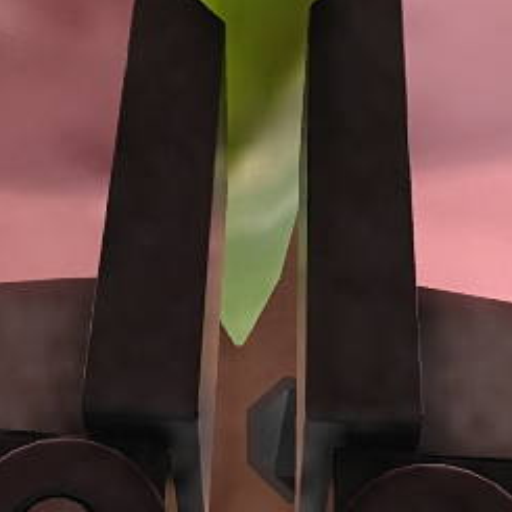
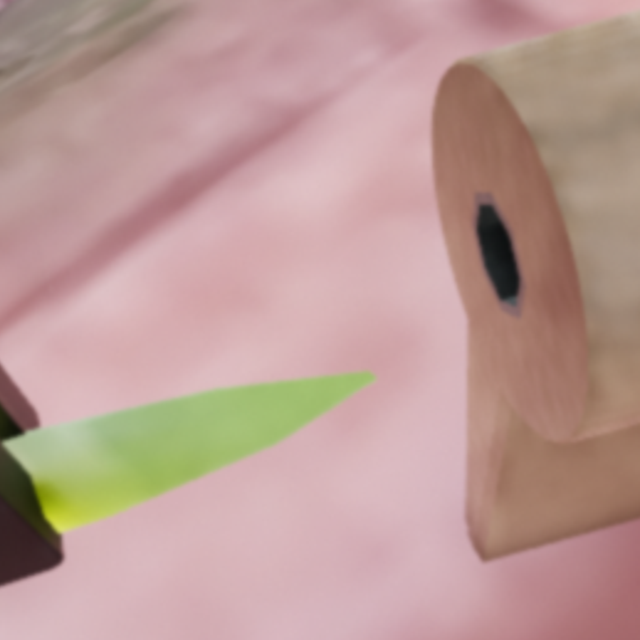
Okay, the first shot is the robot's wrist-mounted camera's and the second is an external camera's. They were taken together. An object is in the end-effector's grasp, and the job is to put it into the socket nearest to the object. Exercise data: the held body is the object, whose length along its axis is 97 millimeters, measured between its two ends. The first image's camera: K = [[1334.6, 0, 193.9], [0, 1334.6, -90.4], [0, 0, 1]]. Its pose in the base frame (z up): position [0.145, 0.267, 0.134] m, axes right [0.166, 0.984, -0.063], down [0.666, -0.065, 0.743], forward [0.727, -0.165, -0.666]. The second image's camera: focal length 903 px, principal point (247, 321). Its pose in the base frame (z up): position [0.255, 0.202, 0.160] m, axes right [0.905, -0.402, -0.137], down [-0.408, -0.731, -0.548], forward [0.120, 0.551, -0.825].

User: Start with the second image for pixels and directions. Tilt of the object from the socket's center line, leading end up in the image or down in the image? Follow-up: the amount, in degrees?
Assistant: 2 degrees up

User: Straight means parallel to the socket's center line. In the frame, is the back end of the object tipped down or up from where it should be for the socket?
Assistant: down

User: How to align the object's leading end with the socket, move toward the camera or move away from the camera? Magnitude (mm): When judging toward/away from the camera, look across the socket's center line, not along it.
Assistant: 1.9 mm away

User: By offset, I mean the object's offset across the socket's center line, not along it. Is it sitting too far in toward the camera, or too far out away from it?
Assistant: Too far in toward the camera
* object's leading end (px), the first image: (238, 342)
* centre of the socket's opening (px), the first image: (308, 438)
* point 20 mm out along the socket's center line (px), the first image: (324, 365)
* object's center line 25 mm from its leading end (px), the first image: (244, 217)
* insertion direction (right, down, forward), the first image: [-0.02, 0.67, 0.74]
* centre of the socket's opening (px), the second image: (497, 255)
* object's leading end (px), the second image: (376, 375)
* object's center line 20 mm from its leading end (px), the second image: (199, 430)
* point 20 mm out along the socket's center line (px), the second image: (323, 303)
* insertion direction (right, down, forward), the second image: [0.96, -0.27, 0.02]
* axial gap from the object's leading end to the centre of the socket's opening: 16.9 mm
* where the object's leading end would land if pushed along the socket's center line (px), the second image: (525, 333)
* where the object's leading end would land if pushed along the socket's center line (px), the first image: (232, 405)

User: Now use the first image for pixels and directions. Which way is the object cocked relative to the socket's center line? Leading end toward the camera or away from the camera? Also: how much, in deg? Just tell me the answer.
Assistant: 2 degrees toward
